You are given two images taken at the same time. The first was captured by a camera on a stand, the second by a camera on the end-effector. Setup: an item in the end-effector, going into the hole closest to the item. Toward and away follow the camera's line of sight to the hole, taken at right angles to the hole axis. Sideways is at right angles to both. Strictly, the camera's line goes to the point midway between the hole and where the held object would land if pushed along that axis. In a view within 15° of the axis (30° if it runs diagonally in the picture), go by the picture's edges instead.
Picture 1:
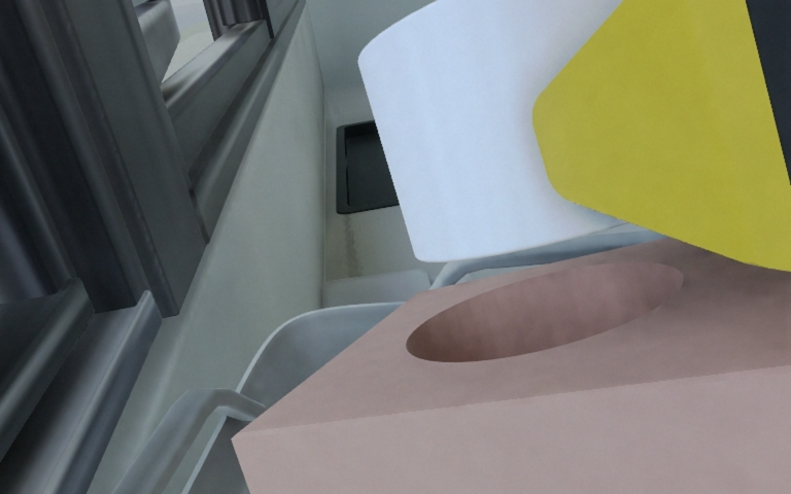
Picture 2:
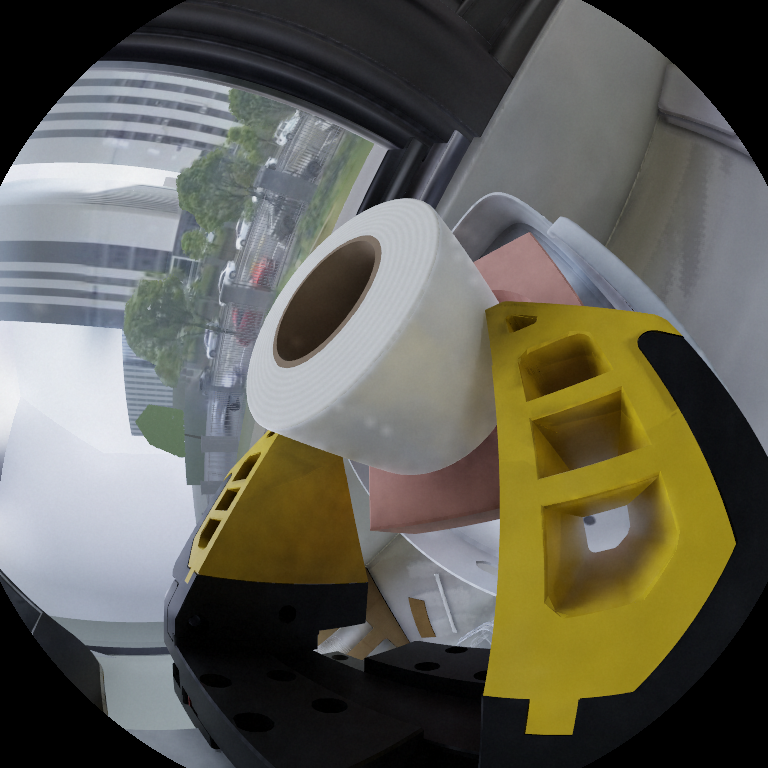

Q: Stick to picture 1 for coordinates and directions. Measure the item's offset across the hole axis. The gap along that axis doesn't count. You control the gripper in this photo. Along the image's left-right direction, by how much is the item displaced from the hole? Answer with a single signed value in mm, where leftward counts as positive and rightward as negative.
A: -11 mm

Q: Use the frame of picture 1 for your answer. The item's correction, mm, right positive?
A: -11 mm

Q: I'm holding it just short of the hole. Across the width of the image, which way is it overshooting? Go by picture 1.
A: To the right.

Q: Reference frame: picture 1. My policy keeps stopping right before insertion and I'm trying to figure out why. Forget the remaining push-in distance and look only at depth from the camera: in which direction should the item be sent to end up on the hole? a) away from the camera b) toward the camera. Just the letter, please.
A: a
